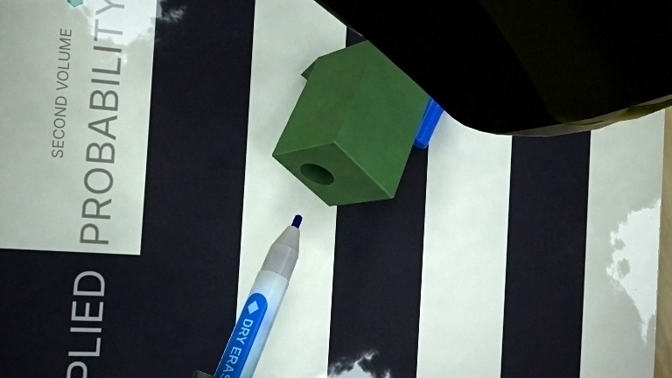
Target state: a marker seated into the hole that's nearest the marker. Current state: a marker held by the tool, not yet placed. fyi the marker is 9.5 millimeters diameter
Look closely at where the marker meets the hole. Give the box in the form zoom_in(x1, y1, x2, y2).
zoom_in(170, 120, 410, 360)
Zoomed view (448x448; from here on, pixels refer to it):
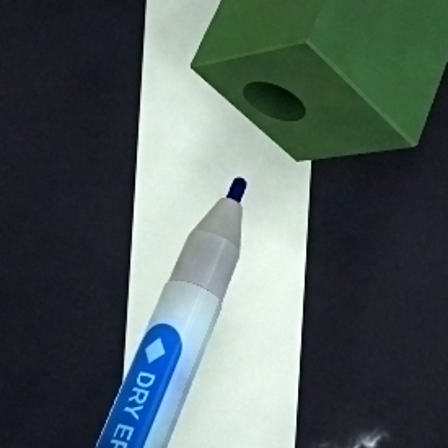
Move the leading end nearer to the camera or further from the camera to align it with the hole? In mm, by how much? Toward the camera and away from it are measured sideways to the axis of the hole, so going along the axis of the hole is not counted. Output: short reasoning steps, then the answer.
Leading end at (241, 179), hole at (274, 101)
Gap along the axis ≈ 12.0 mm
Pushed straight in, it lands at (267, 118)
Its miss has a component of 18.3 px further from the camera
Scale that way ≈ 2.85 px/mm
Offset = 18.3 / 2.85 = 6.4 mm
Answer: 6.4 mm nearer
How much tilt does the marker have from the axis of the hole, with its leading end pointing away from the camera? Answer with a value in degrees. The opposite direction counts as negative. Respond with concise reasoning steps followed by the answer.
Leading end at (241, 179)
30 mm back along its center line: (174, 342)
If it were straight, that would be at (169, 345)
The difference has a component of 3.9 px nearer to the camera
At about 1.93 px/mm, that's 3.9 / 1.93 = 2.0 mm
Its tail end leans asin(2.0 / 30) = 4° that way, so its leading end points further from the camera
Answer: 4
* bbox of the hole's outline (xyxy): [243, 81, 305, 121]
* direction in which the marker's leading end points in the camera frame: [0.31, -0.79, 0.52]
